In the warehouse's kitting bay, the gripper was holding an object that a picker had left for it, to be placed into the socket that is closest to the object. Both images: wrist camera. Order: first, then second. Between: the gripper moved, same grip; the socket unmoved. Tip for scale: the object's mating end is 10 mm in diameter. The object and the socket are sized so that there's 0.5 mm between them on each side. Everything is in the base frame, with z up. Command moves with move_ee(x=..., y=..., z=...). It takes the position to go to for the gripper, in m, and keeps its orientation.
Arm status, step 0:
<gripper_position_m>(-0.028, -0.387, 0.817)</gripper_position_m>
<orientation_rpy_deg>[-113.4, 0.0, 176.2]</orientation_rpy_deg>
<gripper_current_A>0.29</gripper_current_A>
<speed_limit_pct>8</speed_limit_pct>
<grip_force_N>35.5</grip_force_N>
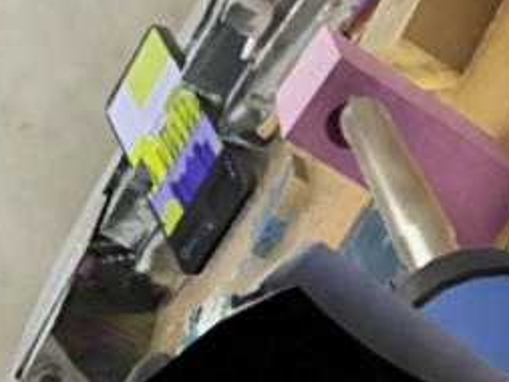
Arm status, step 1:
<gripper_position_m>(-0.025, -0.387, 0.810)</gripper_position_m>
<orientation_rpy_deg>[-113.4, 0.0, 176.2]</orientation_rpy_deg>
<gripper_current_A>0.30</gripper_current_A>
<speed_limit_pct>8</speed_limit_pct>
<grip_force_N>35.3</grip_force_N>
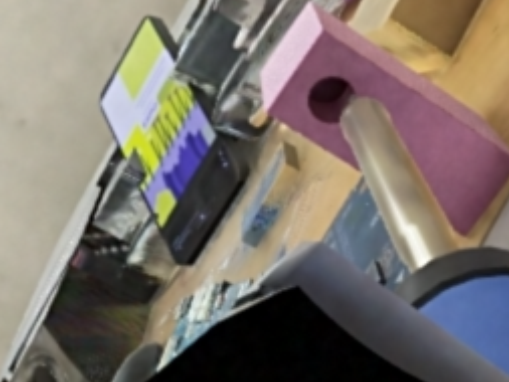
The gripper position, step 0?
(-0.028, -0.387, 0.817)

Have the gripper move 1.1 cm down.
move_ee(x=-0.025, y=-0.387, z=0.799)
